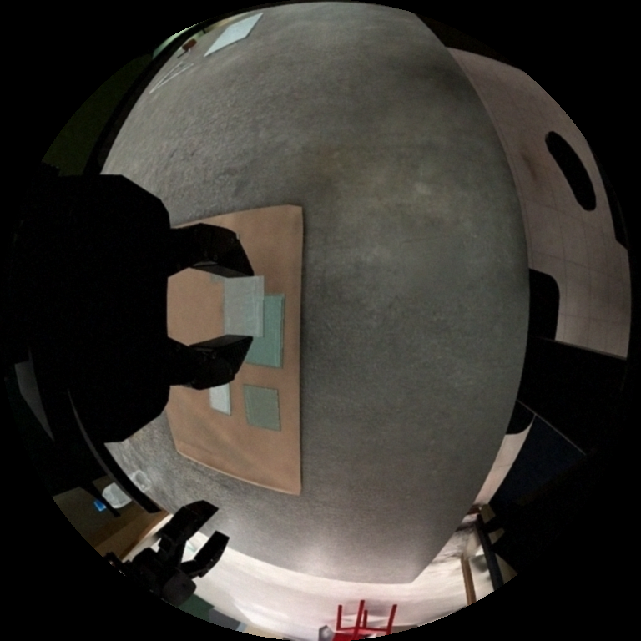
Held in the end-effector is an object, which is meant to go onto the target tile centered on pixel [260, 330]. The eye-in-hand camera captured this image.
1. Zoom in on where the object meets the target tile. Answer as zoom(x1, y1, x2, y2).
zoom(130, 200, 330, 400)
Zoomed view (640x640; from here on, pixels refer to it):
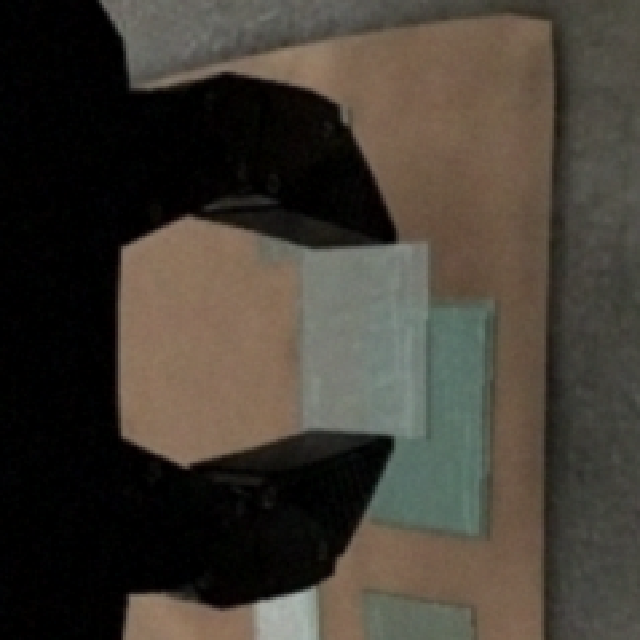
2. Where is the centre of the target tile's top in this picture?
[419, 419]
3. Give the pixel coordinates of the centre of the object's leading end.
[363, 339]
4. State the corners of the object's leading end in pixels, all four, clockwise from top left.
[304, 249], [433, 243], [431, 437], [303, 428]
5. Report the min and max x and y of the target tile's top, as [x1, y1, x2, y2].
[361, 305, 487, 537]
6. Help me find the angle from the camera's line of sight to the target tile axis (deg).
30°
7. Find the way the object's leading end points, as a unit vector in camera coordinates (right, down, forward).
[0.18, -0.07, 0.98]
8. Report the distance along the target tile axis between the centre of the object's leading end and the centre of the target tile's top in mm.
24.6 mm
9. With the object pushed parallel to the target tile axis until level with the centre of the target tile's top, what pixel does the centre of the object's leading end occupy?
[405, 339]
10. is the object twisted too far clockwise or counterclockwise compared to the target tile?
counterclockwise
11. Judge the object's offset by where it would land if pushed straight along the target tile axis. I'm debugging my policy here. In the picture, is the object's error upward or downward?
Upward
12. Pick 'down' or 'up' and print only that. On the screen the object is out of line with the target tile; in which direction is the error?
up
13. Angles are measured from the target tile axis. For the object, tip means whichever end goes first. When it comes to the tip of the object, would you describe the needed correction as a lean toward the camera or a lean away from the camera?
Toward
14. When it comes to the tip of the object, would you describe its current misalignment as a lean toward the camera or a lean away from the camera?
Away
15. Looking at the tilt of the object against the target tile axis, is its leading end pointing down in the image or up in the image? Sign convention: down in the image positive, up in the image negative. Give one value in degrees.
-1
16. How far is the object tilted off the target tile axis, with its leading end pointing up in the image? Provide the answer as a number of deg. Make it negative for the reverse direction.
1
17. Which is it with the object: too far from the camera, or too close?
Too far from the camera, 1.9 mm.
